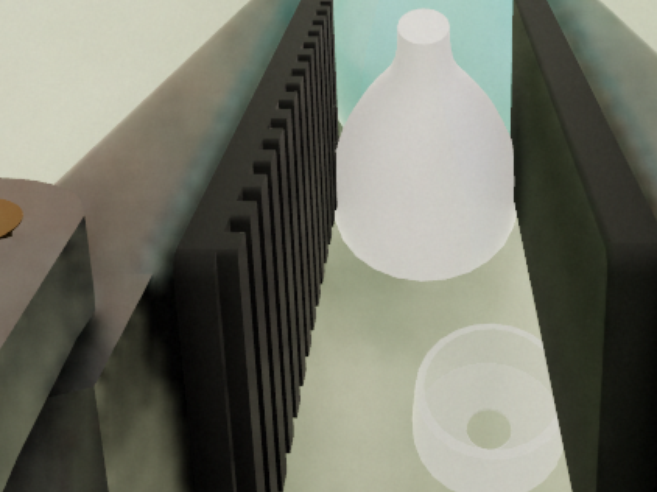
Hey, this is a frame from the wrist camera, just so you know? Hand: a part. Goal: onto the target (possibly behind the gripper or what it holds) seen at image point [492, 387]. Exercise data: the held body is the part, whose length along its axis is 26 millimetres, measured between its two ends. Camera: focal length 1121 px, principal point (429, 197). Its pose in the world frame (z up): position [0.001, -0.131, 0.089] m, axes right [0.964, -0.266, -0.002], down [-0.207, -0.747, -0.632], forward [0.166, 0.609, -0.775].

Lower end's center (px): (425, 206)
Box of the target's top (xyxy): [415, 322, 569, 458]
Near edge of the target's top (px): (491, 459)
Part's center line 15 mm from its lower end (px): (424, 110)
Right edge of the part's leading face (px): (517, 209)
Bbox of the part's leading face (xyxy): [333, 137, 517, 282]
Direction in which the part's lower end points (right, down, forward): [0.00, 0.62, 0.78]

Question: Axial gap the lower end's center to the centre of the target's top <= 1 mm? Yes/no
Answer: No
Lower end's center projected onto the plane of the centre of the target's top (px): (426, 349)

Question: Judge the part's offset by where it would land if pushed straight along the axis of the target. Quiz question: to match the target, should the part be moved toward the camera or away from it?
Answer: Toward it

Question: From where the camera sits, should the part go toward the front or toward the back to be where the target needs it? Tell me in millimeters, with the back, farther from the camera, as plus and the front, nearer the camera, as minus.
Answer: -5 mm

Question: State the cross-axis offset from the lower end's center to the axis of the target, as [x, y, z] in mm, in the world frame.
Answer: [6.4, -7.5, 0.0]

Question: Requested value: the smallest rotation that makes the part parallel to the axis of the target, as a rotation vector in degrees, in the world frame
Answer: [-1, 0, 0]

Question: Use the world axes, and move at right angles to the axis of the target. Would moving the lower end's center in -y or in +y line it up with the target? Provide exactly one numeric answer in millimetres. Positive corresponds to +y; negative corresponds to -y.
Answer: -7
